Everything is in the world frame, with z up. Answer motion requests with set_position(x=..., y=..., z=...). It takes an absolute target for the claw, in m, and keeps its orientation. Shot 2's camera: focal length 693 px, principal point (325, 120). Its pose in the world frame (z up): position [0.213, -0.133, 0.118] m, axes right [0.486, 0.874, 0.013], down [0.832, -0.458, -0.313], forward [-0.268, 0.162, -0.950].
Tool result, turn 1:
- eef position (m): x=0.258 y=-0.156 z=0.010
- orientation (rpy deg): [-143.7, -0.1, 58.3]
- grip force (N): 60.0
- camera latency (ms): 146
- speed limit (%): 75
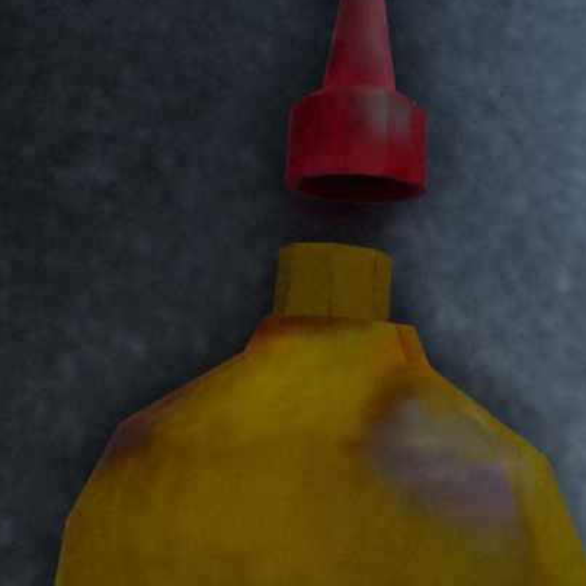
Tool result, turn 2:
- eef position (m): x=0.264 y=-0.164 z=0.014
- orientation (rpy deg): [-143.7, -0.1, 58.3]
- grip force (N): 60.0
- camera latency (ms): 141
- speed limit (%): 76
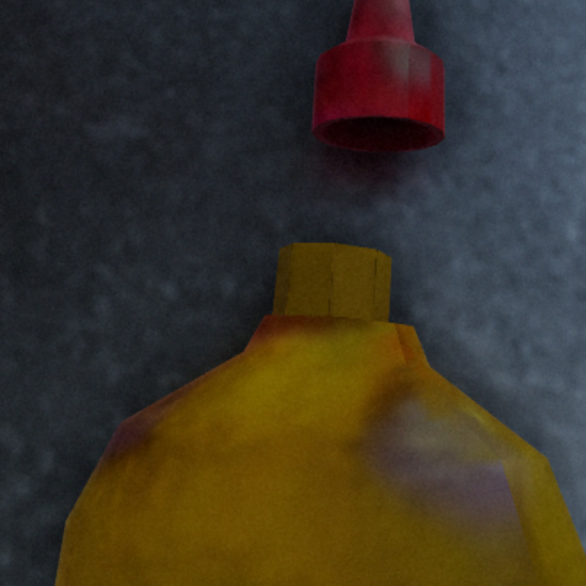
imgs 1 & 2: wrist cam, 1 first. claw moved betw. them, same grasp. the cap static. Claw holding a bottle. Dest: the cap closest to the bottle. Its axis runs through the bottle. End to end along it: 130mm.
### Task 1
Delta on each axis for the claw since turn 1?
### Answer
x=0.006 y=-0.008 z=0.004
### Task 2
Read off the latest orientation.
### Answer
[-143.7, -0.1, 58.3]
